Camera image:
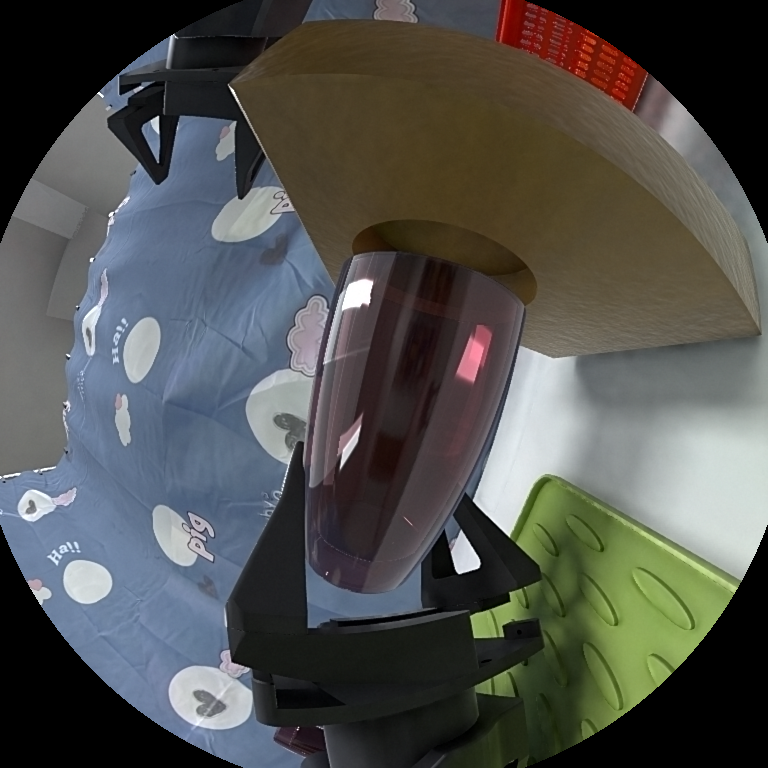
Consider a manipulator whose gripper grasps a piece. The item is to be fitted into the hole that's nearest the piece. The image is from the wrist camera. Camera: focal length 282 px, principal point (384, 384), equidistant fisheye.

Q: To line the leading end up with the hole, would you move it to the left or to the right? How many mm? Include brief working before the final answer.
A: Leading end at (433, 294), hole at (442, 275)
Gap along the axis ≈ 9.2 mm
Pushed straight in, it lands at (438, 275)
Its miss has a component of 4.6 px to the left
Scale that way ≈ 2.42 px/mm
Offset = 4.6 / 2.42 = 1.9 mm
Answer: 1.9 mm right

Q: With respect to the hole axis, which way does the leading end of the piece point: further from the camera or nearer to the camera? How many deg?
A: 3 degrees nearer

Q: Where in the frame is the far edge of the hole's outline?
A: (435, 302)

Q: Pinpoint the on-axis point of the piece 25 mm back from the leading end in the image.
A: (417, 353)

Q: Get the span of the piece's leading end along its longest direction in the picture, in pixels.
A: 190

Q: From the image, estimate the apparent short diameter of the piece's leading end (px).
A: 58

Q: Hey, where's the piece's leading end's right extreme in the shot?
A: (519, 321)

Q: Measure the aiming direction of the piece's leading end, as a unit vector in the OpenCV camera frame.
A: [0.26, -0.96, -0.06]
